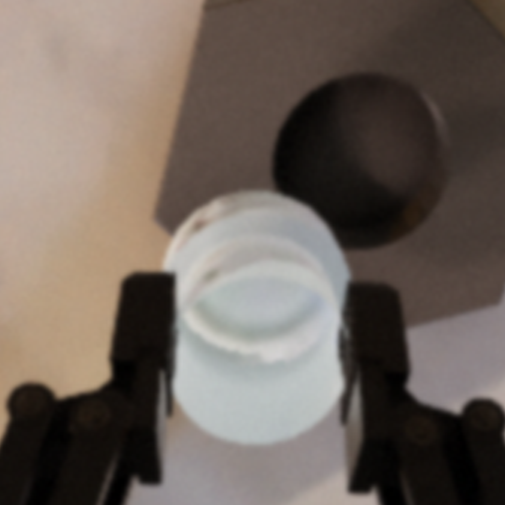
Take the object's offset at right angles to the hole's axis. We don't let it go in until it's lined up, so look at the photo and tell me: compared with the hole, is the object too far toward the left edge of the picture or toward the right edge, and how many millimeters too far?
Toward the left edge, 29.9 mm

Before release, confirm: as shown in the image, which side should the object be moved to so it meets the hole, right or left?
Right

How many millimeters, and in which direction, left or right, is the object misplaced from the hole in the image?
29.9 mm, left

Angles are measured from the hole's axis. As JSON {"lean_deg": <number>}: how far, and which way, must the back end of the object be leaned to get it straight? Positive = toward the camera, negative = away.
{"lean_deg": -3}

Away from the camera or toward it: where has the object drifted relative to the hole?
Away from it

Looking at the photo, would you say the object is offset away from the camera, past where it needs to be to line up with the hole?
Yes

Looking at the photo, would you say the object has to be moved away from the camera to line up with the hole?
No
